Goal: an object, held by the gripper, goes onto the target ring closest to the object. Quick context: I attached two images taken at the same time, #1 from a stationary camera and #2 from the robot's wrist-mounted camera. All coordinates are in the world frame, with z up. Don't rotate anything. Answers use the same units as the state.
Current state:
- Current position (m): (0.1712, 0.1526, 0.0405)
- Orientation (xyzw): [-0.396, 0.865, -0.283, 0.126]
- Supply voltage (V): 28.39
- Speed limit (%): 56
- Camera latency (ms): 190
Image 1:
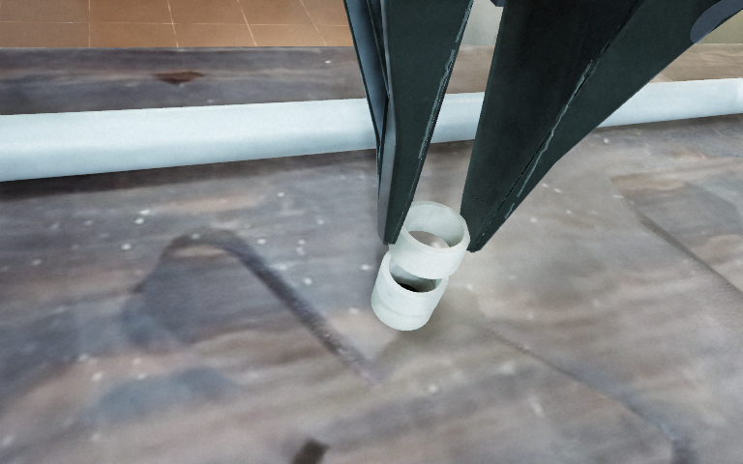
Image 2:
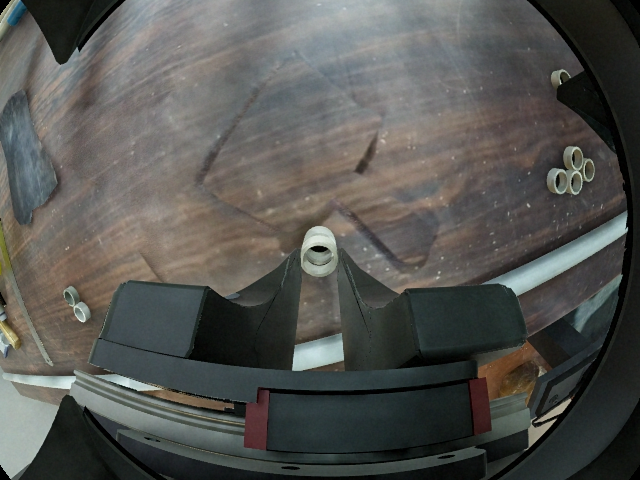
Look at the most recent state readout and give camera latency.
190 ms
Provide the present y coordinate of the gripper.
0.1526 m
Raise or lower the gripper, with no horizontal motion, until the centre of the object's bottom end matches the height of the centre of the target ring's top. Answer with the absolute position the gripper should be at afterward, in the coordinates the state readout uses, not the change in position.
(0.1712, 0.1526, 0.0299)
